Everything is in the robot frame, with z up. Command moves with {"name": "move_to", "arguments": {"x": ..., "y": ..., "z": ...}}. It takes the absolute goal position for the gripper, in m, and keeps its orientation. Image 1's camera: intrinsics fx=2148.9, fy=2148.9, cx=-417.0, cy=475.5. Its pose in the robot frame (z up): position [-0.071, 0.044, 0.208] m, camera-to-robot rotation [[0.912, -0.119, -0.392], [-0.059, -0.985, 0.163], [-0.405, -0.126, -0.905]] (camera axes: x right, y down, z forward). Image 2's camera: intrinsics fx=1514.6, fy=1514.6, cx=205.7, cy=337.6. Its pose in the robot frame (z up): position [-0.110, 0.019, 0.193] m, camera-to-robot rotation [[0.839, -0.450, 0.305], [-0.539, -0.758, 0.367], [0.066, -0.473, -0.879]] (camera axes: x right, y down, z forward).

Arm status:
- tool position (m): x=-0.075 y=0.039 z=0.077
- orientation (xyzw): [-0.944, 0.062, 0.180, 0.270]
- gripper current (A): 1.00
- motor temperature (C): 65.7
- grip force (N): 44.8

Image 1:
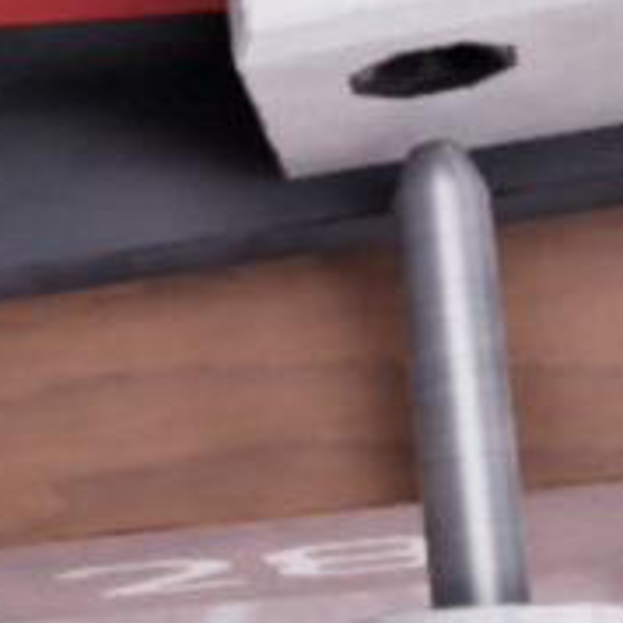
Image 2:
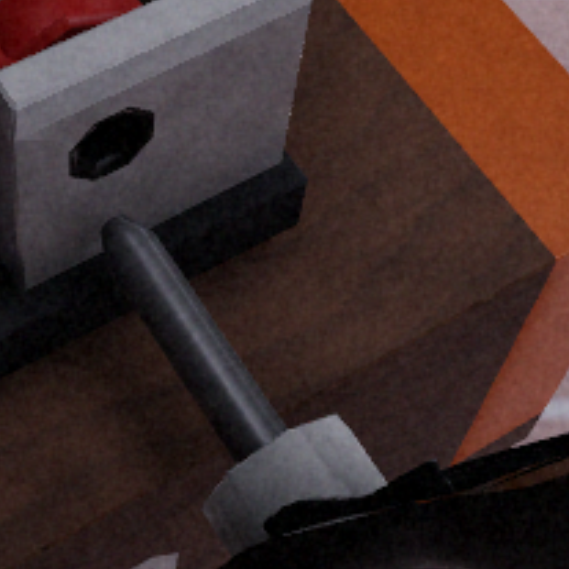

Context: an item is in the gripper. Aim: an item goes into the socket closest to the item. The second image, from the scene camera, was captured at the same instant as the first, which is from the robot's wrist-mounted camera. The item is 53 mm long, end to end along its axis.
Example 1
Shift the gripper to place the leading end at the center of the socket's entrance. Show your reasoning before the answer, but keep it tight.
Now at x=-0.075 y=0.039 z=0.077
Move by x=0.000 y=0.001 z=0.010
x: -0.075 + 0.000 = -0.075
y: 0.039 + 0.001 = 0.040
z: 0.077 + 0.010 = 0.087
Final answer: {"name": "move_to", "arguments": {"x": -0.075, "y": 0.040, "z": 0.087}}
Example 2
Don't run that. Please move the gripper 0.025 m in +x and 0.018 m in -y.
{"name": "move_to", "arguments": {"x": -0.050, "y": 0.021, "z": 0.077}}
